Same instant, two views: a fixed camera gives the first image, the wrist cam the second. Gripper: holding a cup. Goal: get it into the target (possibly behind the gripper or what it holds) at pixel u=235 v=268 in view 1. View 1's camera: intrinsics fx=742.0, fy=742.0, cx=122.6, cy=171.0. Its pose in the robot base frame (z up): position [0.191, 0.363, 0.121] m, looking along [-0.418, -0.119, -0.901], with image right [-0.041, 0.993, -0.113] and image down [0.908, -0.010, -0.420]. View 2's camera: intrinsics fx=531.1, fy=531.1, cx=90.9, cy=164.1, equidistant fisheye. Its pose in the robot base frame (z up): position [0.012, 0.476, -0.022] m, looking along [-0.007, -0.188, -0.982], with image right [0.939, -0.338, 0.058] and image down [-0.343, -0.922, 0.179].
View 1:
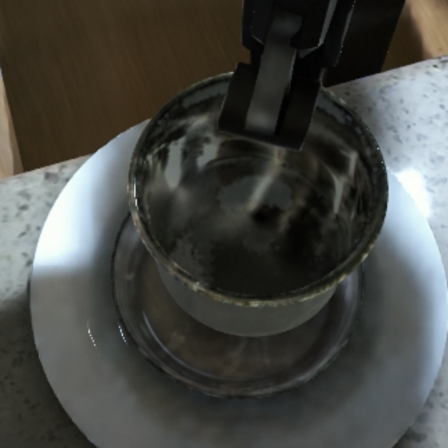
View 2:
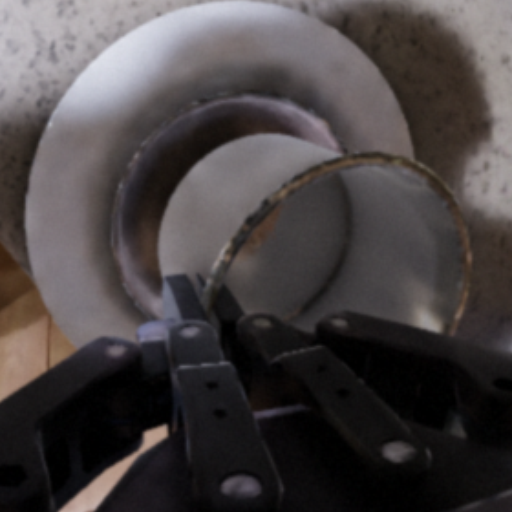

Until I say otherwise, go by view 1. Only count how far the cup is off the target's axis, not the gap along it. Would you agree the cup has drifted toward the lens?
No
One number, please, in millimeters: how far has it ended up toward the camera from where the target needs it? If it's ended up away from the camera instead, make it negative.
-4 mm
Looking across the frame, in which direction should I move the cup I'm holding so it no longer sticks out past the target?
To the left.
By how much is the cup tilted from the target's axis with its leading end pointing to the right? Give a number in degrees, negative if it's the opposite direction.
0
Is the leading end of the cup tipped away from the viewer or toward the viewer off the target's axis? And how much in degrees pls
1° away
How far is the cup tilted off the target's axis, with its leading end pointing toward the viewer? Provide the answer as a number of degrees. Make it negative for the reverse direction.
-1
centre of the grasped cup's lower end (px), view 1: (248, 243)
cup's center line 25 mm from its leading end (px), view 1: (250, 226)
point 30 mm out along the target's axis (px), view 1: (236, 250)
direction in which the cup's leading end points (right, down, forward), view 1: [0.12, 0.41, 0.91]
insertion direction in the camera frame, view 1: [0.11, 0.42, 0.90]
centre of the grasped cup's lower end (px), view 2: (260, 238)
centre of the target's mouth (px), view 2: (245, 226)
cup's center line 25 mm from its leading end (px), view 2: (283, 258)
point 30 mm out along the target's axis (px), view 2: (267, 246)
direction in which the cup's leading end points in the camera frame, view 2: [-0.07, -0.18, 0.98]
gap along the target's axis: 32 mm
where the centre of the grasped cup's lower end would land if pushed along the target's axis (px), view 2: (237, 218)
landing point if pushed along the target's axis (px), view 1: (245, 263)
